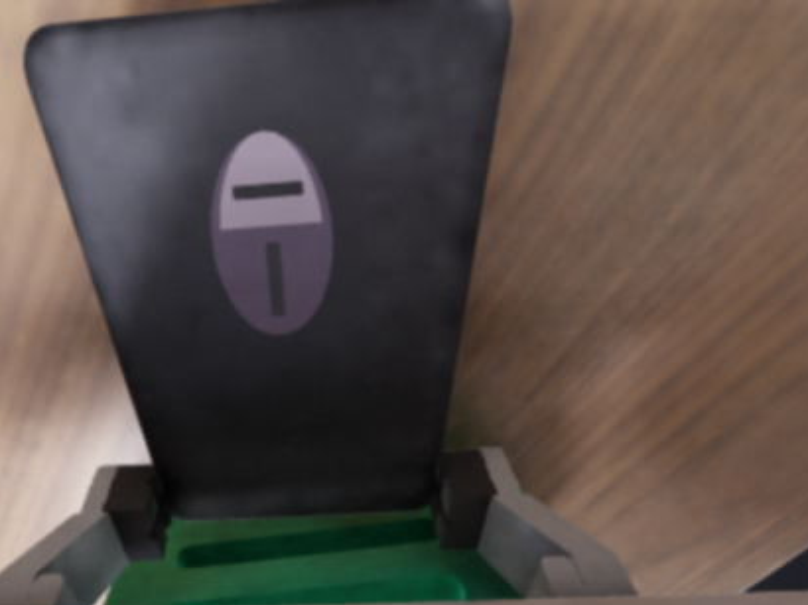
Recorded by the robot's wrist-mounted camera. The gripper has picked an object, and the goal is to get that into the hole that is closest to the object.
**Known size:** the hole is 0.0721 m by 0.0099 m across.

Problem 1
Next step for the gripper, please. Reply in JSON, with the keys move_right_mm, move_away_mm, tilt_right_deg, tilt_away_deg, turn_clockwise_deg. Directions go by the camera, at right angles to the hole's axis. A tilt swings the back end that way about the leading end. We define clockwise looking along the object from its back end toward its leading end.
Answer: {"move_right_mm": -0.1, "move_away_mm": 1.5, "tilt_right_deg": -3, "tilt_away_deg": 12, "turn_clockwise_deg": -1}
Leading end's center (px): [300, 513]
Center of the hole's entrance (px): [305, 543]
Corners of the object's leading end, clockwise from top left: [182, 513], [421, 502], [424, 514], [179, 525]
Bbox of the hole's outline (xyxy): [175, 518, 439, 568]
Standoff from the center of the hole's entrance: 11.3 mm
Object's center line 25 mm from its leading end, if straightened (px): [285, 428]
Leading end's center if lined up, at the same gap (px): [299, 510]
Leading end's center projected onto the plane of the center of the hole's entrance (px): [306, 547]
